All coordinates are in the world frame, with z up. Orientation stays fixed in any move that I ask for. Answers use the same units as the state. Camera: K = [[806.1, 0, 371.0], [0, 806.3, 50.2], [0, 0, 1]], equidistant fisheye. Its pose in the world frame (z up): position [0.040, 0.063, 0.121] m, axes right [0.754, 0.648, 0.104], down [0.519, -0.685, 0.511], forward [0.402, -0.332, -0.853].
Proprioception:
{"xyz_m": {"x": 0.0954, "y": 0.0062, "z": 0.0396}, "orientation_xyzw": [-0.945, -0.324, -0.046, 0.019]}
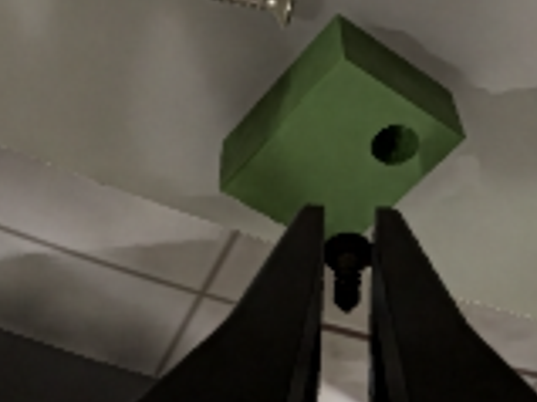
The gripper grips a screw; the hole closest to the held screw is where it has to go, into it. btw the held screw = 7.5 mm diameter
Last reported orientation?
[-0.945, -0.324, -0.046, 0.019]
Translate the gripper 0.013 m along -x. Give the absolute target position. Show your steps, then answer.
Now at {"x": 0.0954, "y": 0.0062, "z": 0.0396}
Move by {"x": -0.0130, "y": 0.0000, "z": 0.0000}
x: 0.0954 - 0.0130 = 0.0824
y: 0.0062 + 0.0000 = 0.0062
z: 0.0396 + 0.0000 = 0.0396
Final answer: {"x": 0.0824, "y": 0.0062, "z": 0.0396}
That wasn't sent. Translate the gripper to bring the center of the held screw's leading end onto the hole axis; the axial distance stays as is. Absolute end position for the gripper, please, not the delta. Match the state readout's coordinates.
{"x": 0.1034, "y": 0.0122, "z": 0.0396}
